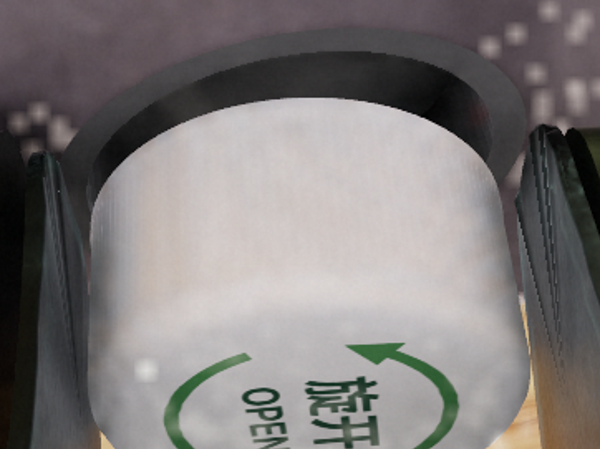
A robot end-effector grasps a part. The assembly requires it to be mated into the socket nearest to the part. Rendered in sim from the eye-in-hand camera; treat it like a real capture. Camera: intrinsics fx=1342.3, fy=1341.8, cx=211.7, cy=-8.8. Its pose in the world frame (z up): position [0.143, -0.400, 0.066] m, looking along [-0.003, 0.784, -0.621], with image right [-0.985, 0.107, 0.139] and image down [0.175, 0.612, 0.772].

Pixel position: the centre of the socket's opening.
[291, 174]
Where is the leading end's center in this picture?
[295, 228]
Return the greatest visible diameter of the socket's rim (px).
410 px
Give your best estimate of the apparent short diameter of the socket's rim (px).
210 px
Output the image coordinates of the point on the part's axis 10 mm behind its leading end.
[305, 348]
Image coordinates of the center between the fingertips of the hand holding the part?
[301, 285]
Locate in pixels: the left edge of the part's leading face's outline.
[95, 250]
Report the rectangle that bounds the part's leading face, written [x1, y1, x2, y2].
[90, 95, 500, 334]
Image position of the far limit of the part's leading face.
[314, 332]
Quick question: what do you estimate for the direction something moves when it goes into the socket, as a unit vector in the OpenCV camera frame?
[-0.14, -0.77, 0.62]
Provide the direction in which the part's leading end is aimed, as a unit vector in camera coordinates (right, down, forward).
[-0.03, -0.71, 0.70]
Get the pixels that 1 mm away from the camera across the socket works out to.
6.6
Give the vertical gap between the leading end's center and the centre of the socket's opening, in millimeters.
4.7 mm
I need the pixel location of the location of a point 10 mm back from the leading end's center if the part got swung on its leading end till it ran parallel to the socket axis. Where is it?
[320, 353]
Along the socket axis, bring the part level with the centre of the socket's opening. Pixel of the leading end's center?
[284, 173]
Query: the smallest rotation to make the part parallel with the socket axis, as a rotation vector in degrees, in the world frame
[-7, -6, 0]
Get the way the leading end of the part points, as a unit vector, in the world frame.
[-0.10, 0.12, -0.99]
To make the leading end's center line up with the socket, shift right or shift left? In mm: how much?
right, 0.5 mm
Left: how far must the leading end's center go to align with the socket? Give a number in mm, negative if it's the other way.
-0.5
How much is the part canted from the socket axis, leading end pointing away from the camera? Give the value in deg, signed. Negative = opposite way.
7
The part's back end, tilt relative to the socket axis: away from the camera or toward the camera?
toward
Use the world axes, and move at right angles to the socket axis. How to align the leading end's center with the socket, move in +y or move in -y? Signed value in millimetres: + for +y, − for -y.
0.3
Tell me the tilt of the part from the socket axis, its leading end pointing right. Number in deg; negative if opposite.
6
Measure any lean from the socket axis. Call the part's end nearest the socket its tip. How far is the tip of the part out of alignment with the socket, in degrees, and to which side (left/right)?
6 degrees, right
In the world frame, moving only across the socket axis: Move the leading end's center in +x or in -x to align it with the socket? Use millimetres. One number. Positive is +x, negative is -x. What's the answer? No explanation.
-0.5
